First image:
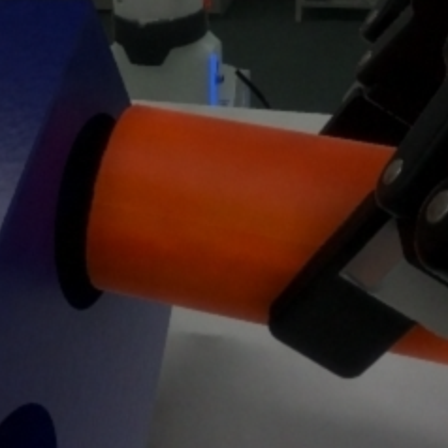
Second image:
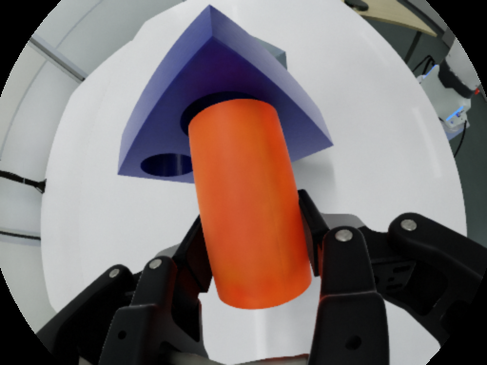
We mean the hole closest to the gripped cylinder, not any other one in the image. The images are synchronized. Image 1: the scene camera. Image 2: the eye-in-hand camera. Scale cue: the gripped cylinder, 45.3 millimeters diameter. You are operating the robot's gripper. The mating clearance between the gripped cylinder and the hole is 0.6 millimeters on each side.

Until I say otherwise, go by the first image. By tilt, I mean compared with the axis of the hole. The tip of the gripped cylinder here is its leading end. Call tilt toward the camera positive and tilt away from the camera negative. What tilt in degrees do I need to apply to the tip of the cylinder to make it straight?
-4°

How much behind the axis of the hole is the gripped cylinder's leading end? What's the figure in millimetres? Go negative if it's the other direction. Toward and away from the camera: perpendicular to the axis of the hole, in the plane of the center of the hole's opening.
3.2

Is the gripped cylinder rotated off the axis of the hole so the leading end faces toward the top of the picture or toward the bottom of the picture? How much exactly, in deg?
Up, 6 deg

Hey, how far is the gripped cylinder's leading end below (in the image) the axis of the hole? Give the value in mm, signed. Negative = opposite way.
-3.9

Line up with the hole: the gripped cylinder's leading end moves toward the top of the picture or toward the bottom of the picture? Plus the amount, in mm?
Down, 3.9 mm
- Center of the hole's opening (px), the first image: (97, 208)
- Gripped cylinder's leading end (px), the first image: (119, 194)
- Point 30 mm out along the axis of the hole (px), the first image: (220, 219)
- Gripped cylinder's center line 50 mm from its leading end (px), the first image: (323, 233)
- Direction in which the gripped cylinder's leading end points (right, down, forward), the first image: [-0.98, -0.16, 0.14]
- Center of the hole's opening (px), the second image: (224, 122)
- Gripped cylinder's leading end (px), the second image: (233, 124)
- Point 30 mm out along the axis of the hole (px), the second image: (231, 175)
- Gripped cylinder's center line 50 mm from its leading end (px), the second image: (253, 224)
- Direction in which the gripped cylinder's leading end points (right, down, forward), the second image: [-0.19, -0.97, 0.14]
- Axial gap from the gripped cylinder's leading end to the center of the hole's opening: 4.0 mm
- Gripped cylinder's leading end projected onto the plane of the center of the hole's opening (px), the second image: (232, 118)
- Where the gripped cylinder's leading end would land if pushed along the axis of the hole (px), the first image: (104, 192)

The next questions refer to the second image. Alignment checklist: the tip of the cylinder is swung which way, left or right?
left

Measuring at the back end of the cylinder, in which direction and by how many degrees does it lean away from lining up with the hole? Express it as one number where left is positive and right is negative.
-2°

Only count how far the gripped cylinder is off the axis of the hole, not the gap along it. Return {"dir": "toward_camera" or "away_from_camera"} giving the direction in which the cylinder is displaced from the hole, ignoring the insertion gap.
{"dir": "toward_camera"}

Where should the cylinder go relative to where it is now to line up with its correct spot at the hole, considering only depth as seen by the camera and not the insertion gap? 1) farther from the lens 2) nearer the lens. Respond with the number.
1
